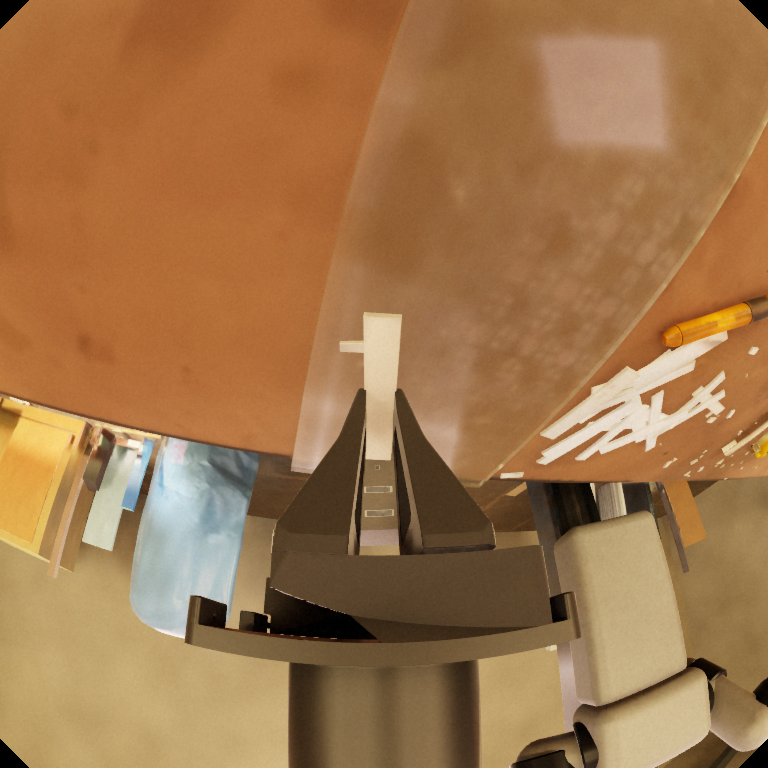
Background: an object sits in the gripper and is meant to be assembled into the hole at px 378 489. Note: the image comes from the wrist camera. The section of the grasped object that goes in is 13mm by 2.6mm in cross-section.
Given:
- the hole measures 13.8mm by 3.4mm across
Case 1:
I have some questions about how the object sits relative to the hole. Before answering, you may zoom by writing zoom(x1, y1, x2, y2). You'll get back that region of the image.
zoom(300, 390, 410, 500)
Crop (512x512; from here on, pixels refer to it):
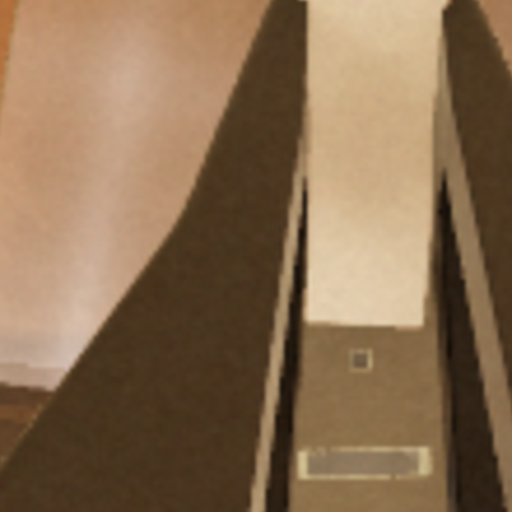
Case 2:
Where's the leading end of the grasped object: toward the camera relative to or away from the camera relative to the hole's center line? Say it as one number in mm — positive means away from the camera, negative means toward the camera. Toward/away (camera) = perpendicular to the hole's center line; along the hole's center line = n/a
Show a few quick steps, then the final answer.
Leading end at (364, 316), hole at (364, 463)
Gap along the axis ≈ 26.1 mm
Pushed straight in, it lands at (365, 419)
Its miss has a component of 44.1 px away from the camera
Scale that way ≈ 7.36 px/mm
Offset = 44.1 / 7.36 = 6.0 mm
Answer: 6.0
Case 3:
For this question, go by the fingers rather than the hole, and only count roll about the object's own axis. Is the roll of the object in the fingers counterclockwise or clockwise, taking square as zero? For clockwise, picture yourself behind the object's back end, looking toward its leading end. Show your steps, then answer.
Across its leading end, its midline runs from (305, 312) to (423, 319)
Square in the fingers, that would run from (305, 316) to (423, 316)
So it's rolled about 4° clockwise
Answer: Clockwise
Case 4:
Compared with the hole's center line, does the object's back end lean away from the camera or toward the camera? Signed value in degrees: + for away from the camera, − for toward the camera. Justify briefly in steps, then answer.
Leading end at (364, 316)
30 mm back along its center line: (366, 141)
If it were straight, that would be at (364, 162)
The difference has a component of 21.7 px away from the camera
At about 8.61 px/mm, that's 21.7 / 8.61 = 2.5 mm
Its back end leans asin(2.5 / 30) = 5° that way, so its leading end points toward the camera
Answer: 5
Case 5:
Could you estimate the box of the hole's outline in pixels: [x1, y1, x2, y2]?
[307, 448, 422, 477]
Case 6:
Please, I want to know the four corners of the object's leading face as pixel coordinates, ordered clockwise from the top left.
(306, 303), (424, 310), (423, 329), (304, 322)
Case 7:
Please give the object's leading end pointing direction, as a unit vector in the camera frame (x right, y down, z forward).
[-0.02, 0.72, 0.70]
